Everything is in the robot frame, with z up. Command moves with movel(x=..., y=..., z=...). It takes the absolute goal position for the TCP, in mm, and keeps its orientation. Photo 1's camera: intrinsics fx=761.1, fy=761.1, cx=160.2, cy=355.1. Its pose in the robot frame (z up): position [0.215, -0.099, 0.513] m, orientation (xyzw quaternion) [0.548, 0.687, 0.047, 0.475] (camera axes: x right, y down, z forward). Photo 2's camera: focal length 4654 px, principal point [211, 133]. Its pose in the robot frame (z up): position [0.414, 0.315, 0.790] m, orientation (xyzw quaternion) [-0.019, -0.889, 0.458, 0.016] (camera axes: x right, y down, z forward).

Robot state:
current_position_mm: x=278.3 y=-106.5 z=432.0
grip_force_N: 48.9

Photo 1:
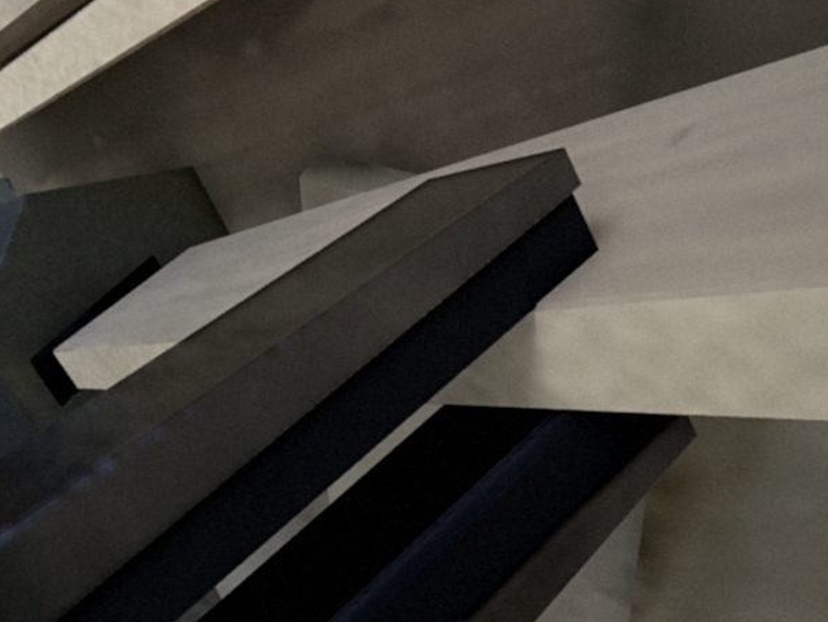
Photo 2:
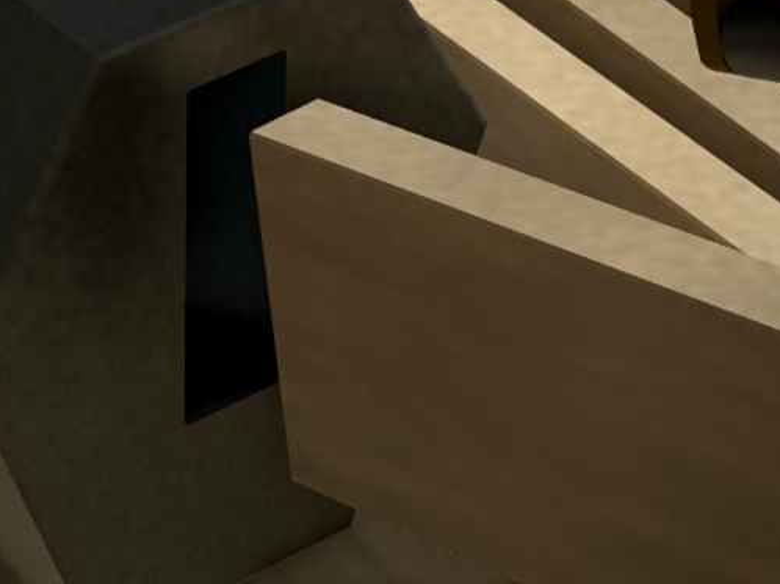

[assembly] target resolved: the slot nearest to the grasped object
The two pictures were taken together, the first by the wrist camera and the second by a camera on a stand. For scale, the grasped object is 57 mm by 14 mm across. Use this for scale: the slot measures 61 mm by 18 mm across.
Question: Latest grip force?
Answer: 48.9 N
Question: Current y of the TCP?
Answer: -106.5 mm
